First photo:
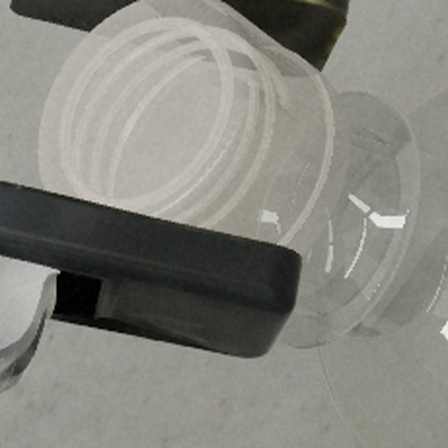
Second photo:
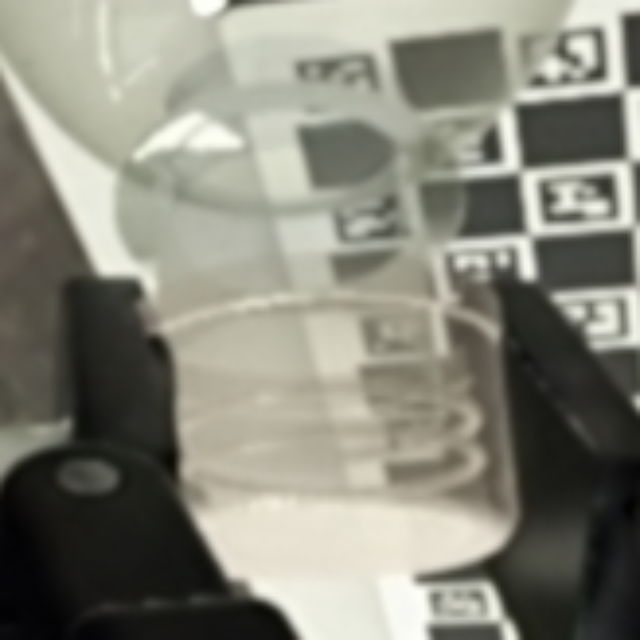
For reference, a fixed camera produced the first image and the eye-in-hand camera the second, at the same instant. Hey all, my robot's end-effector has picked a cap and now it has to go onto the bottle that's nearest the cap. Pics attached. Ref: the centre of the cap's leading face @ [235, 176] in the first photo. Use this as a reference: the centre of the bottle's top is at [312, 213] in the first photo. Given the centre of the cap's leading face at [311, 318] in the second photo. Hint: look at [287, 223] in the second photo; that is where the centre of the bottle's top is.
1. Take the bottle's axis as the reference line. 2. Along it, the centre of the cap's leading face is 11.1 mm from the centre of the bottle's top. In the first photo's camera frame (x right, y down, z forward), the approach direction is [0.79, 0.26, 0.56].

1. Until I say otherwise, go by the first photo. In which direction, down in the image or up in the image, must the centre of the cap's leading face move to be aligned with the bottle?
Down

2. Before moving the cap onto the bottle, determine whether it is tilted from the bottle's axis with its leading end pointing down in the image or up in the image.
Down

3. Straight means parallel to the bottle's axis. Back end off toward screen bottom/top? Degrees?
Toward screen top, 10°

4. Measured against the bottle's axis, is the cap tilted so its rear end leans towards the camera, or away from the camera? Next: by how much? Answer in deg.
14° towards

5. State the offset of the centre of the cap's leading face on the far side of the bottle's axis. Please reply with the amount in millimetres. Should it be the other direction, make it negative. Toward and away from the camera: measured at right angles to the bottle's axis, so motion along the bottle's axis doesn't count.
1.3

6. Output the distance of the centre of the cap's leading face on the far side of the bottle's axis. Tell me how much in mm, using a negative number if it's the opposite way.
1.3
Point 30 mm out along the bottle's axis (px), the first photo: [109, 138]
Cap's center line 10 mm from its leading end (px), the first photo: [187, 142]
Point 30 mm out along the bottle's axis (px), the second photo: [304, 515]
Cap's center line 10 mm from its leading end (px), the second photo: [319, 432]
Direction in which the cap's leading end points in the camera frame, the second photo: [0.01, -0.91, 0.42]
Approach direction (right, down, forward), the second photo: [0.06, -0.75, 0.66]
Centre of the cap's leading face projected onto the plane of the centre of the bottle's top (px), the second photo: [305, 218]
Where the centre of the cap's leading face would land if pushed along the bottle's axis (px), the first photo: [308, 203]
